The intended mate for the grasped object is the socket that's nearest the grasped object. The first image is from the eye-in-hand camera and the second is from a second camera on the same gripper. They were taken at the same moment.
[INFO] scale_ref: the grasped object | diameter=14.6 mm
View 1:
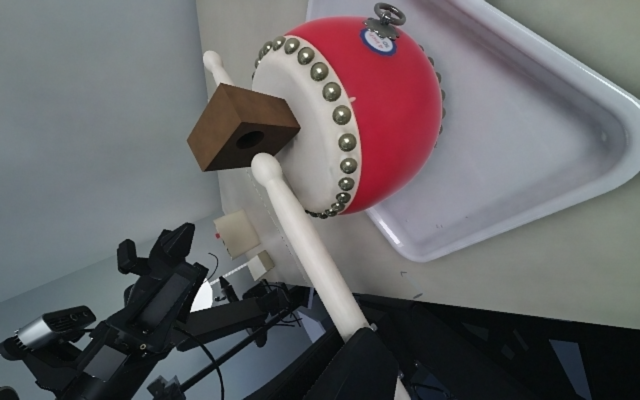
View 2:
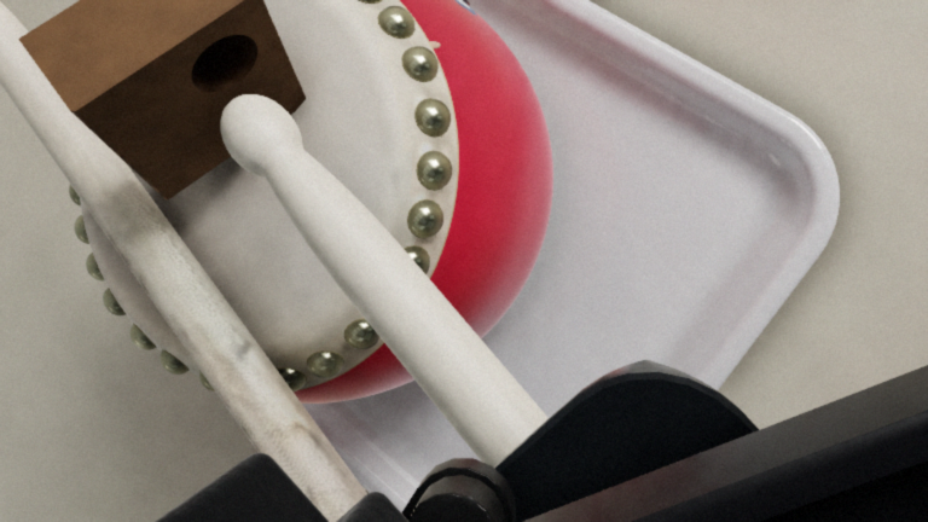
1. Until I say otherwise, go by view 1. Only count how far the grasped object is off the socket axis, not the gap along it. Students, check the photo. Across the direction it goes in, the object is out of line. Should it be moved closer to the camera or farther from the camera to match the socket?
Closer
